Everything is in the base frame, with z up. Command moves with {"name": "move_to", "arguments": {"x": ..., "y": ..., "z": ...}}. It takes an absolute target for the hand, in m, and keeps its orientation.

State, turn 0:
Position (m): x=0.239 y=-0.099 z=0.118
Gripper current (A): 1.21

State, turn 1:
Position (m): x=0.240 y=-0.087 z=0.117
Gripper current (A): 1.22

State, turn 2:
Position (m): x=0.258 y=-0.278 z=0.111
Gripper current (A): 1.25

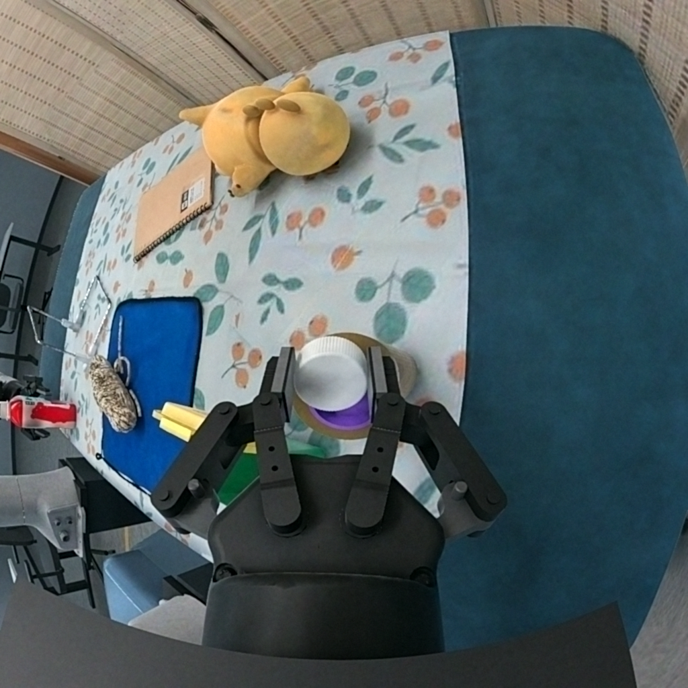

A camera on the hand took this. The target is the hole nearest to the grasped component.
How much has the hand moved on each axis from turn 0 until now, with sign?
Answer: x=0.019 y=-0.179 z=-0.007
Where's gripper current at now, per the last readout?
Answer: 1.25 A
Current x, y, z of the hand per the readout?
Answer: x=0.258 y=-0.278 z=0.111
